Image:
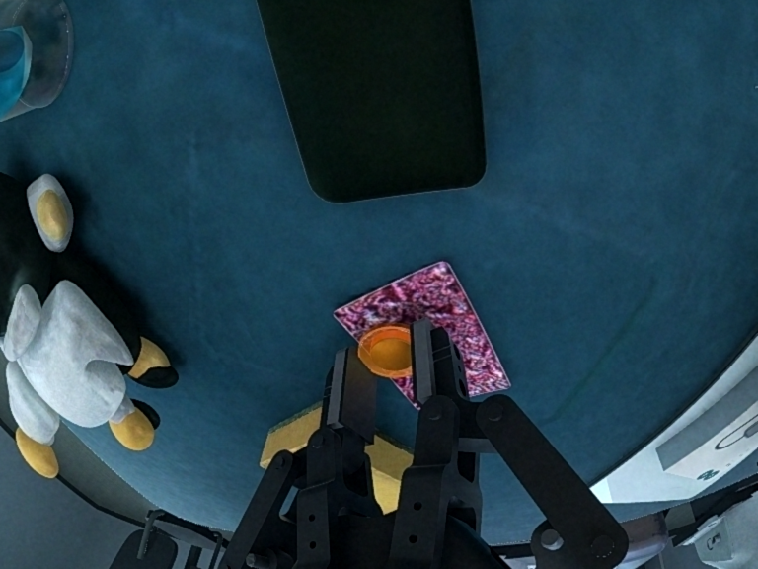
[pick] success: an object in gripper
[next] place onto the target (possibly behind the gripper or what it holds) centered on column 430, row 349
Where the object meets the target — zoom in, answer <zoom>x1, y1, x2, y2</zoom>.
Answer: <zoom>150, 129, 590, 569</zoom>
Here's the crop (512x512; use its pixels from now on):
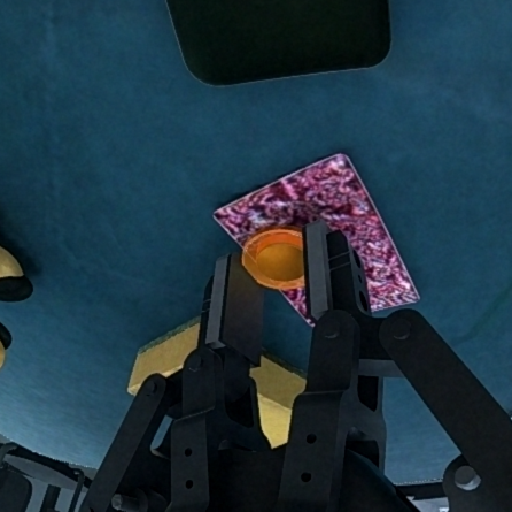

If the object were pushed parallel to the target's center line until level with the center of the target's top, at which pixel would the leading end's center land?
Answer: [286, 222]

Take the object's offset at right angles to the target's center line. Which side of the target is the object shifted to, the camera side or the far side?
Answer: The camera side, 18 mm.

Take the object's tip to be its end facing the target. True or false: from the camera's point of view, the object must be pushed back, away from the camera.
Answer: True

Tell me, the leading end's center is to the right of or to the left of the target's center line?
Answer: left

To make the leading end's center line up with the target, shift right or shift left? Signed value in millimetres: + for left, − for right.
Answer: -17

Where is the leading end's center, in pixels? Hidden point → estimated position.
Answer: [283, 253]

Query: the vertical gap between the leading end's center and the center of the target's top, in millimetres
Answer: 17 mm

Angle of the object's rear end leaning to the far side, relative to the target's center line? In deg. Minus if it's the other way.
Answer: 0

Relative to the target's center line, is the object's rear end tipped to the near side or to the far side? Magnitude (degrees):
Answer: 0°

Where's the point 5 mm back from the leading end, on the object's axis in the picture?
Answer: [283, 263]

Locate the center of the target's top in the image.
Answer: [326, 256]
